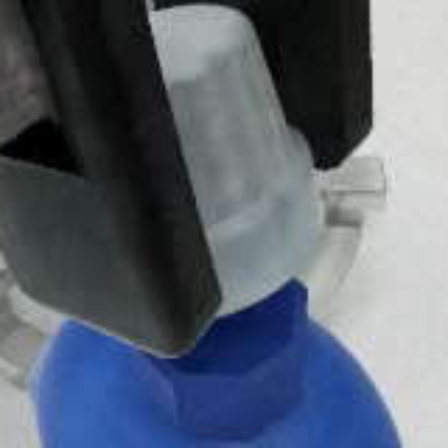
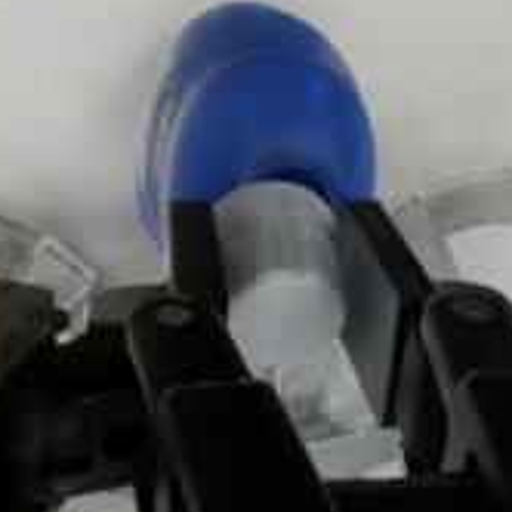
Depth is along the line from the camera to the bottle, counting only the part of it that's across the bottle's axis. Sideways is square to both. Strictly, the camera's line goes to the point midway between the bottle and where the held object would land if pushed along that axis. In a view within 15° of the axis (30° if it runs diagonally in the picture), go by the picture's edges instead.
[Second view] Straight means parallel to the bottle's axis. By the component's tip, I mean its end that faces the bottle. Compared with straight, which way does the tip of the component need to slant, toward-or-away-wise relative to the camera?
Away from the camera
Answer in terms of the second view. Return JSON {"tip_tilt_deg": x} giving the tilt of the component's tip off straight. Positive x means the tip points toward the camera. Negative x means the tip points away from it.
{"tip_tilt_deg": 15}
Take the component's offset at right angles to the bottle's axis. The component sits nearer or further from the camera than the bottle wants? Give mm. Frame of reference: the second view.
Further, 1.2 mm.
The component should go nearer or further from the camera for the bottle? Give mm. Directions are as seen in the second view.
Nearer, 1.2 mm.
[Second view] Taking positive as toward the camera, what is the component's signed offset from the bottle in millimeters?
-1.2 mm
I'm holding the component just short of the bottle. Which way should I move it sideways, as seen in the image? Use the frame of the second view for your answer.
Right.
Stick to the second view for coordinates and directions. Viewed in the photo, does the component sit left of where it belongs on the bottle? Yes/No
Yes
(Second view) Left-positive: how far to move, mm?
-6.5 mm
